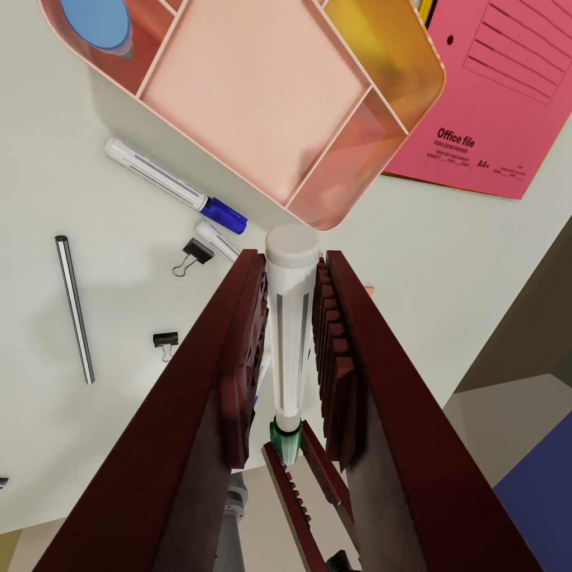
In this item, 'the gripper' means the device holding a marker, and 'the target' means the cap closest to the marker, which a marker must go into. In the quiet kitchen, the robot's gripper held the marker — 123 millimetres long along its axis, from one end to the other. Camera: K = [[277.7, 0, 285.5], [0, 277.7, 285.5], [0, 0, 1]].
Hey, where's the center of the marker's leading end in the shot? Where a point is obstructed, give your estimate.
(288, 419)
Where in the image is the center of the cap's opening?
(287, 421)
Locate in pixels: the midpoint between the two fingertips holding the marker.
(291, 288)
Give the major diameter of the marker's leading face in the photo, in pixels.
25
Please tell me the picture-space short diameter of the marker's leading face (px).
24
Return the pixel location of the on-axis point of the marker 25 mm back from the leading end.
(288, 401)
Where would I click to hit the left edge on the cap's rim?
(274, 421)
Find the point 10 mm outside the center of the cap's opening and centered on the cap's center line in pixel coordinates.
(287, 412)
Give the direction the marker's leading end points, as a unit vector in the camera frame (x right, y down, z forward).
[0.00, 0.70, 0.72]
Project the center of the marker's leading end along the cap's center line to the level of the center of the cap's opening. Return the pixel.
(288, 420)
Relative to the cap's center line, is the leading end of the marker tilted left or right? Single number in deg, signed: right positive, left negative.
-1
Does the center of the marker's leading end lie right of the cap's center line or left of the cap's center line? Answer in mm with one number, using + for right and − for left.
0.4
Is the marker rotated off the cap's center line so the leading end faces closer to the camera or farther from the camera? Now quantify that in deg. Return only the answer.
8° farther
